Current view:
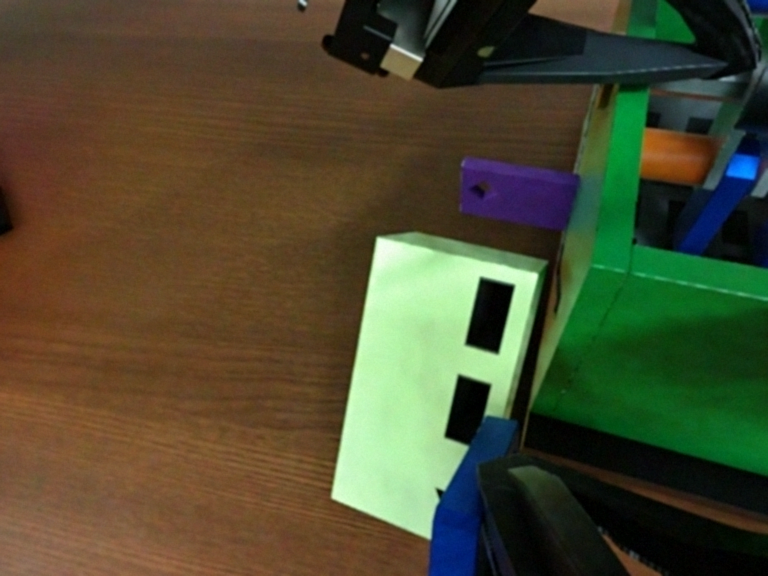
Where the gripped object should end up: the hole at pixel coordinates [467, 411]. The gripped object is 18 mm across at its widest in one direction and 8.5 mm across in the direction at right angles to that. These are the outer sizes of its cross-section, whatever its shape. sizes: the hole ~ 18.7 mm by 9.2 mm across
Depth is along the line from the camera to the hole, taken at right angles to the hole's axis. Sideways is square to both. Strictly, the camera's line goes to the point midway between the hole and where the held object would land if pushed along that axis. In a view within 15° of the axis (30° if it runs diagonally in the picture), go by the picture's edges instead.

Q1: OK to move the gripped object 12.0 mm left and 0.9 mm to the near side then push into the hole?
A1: No. Roll the gripped object 8 deg clockwise, as seen from its back end. Then make that move, and slide it straight in.

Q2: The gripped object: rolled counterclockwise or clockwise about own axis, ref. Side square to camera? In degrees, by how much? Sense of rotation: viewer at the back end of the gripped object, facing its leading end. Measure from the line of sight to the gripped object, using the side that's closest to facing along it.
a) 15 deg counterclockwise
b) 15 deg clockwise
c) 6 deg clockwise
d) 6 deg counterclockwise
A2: a
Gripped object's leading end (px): (502, 443)
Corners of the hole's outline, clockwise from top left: (458, 376), (490, 386), (475, 446), (445, 435)
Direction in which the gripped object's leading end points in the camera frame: [0.38, -0.14, 0.91]
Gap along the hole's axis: 5.5 mm
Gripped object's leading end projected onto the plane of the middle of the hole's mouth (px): (505, 434)
